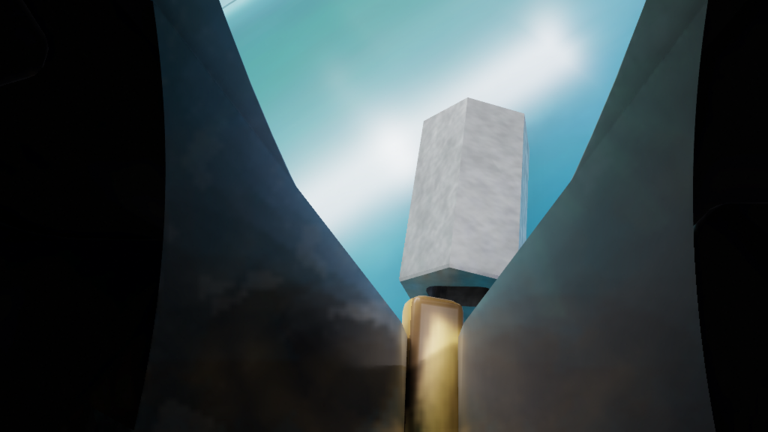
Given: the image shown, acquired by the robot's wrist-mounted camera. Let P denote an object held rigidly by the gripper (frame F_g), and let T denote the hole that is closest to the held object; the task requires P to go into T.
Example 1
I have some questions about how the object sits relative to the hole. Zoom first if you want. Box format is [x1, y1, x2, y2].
[330, 142, 620, 432]
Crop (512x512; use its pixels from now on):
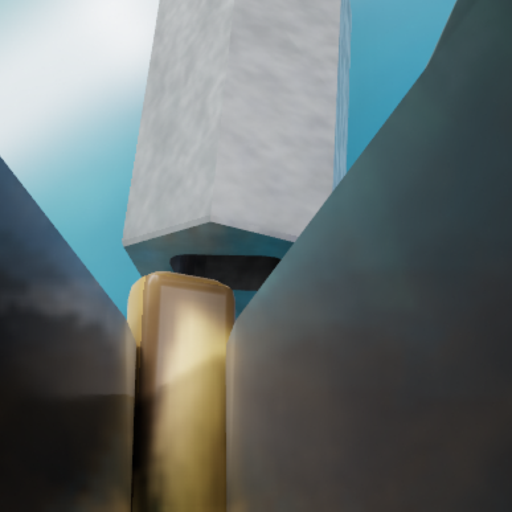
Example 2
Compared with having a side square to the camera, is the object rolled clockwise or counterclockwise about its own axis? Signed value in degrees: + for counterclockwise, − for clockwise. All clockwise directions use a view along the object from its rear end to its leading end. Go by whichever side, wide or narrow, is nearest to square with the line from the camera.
-21
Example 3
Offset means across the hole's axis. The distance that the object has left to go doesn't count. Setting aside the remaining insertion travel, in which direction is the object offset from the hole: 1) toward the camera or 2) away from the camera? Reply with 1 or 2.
1
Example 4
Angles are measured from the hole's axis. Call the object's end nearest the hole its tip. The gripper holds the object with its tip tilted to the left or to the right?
The tip is tilted to the left.
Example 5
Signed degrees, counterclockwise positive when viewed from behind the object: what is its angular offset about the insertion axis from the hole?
-35
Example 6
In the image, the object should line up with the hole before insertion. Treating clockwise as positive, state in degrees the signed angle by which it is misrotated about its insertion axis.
+35°
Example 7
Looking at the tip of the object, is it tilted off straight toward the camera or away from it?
Toward
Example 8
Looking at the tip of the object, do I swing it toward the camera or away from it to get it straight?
Away
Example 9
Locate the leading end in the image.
[182, 282]
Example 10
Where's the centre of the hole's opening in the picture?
[232, 273]
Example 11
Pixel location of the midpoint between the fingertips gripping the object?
[175, 385]
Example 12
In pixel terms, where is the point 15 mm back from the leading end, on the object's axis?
[177, 433]
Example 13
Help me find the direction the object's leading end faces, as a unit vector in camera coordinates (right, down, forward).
[0.07, -0.88, 0.46]
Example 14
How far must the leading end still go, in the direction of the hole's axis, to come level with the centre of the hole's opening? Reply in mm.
3.3 mm
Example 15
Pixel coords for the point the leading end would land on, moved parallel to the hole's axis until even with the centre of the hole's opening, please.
[185, 252]
